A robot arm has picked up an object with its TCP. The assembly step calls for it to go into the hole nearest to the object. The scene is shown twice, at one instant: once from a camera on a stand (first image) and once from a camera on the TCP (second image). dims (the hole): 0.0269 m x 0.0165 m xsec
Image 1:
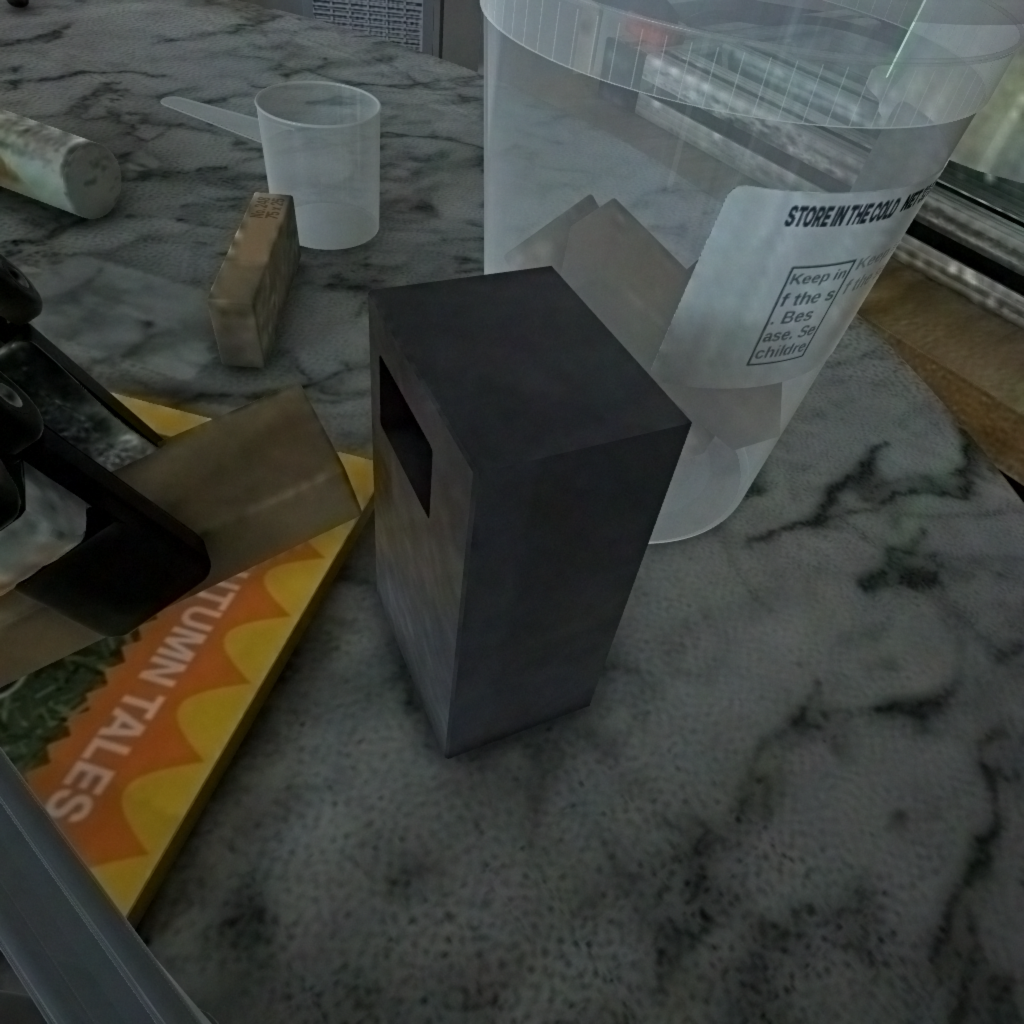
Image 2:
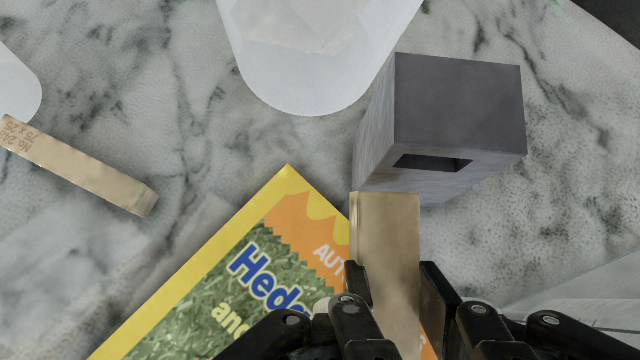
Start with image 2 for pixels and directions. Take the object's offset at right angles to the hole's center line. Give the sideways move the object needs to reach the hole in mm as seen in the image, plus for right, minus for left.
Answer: +18.8 mm

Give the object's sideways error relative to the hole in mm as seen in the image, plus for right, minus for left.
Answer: -18.8 mm

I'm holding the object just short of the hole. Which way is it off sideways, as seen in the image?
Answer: Left.

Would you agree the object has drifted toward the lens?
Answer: No

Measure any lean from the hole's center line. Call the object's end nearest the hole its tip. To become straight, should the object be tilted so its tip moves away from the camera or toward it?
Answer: It should be tilted so its tip moves away from the camera.
